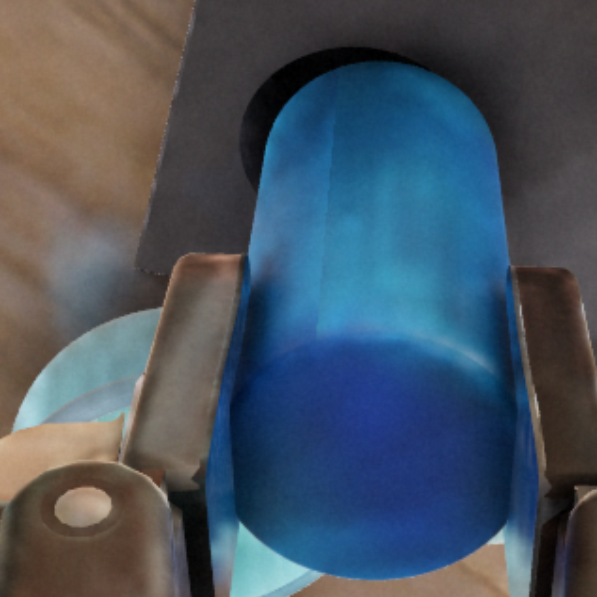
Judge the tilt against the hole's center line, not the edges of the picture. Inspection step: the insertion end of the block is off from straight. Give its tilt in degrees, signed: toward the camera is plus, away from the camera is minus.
-7°

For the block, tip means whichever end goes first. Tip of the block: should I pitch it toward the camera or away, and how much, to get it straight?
Toward, 7°

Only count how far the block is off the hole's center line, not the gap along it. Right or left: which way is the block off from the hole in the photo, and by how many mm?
Right, 3 mm

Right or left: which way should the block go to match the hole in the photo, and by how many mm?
Left, 3 mm
